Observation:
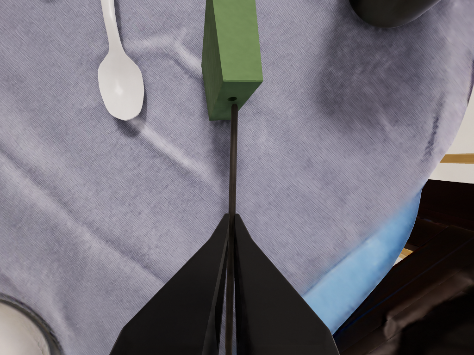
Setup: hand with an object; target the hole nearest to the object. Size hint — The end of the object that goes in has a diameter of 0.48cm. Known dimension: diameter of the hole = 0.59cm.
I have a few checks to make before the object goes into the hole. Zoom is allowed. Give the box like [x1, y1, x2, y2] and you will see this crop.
[190, 70, 290, 170]
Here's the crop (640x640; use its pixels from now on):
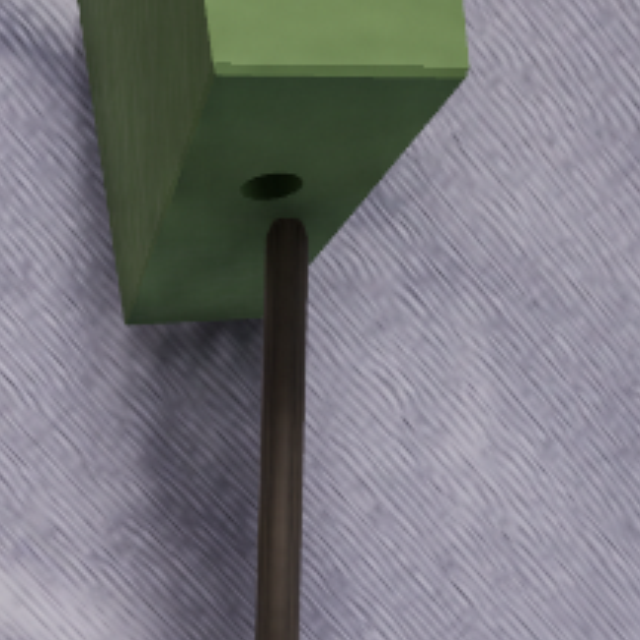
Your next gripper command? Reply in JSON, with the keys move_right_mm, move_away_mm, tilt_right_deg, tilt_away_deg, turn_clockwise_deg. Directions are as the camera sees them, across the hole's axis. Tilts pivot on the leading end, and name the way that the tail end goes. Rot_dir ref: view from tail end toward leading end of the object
{"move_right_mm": -1.1, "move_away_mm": -8.1, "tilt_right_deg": 9, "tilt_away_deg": -1, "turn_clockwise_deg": 0}
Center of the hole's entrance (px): [271, 186]
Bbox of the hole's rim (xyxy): [239, 173, 303, 199]
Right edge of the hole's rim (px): [303, 182]
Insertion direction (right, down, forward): [-0.13, -0.98, -0.12]
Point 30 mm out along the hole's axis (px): [311, 510]
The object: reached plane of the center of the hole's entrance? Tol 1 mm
Yes
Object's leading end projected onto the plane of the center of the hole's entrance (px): [286, 216]
